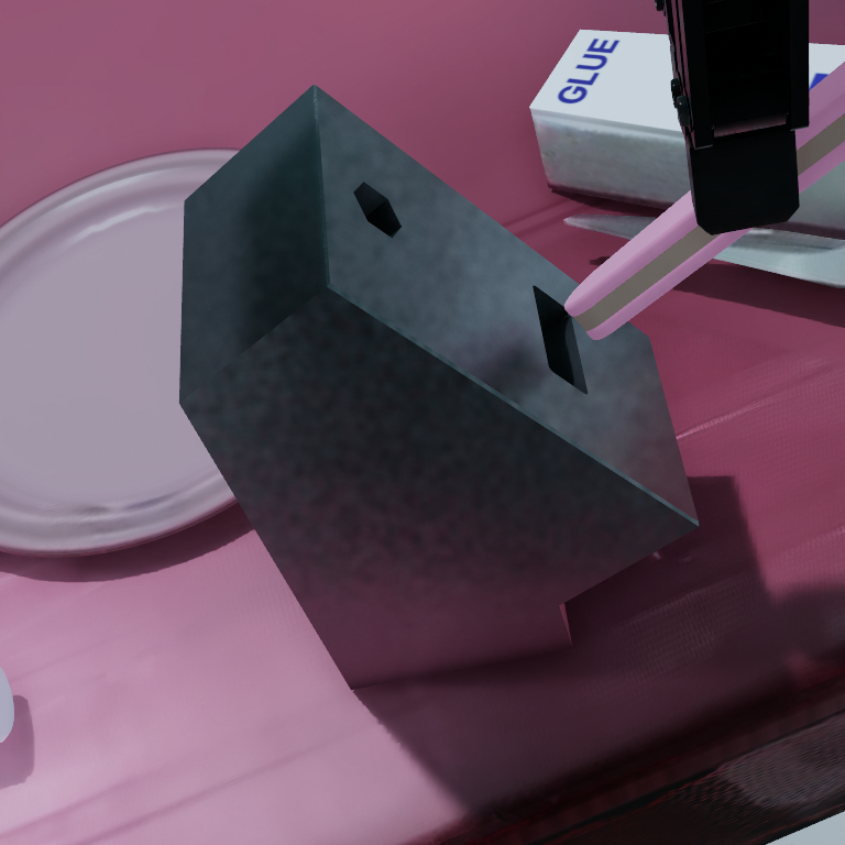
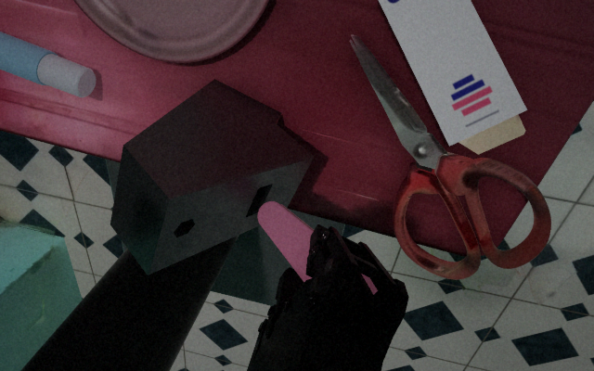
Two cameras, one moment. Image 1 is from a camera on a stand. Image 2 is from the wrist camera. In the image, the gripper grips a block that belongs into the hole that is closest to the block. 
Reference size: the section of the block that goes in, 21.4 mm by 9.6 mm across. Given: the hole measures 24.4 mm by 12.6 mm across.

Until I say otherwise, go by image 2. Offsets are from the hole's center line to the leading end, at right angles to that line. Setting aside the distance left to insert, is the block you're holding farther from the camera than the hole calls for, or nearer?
Nearer
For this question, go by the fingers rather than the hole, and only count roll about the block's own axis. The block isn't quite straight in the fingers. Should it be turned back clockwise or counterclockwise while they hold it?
It should be turned back counterclockwise, 19 degrees.
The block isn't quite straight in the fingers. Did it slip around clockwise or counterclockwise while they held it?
It slipped around clockwise, 19 degrees.
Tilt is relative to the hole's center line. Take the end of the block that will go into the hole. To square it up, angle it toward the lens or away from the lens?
Toward the lens
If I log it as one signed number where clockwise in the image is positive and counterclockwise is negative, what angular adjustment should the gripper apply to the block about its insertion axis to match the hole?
-31°
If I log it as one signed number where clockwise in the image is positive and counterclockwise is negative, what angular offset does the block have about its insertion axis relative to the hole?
31°
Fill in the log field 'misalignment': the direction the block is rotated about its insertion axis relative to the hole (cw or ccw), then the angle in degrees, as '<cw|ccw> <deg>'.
cw 31
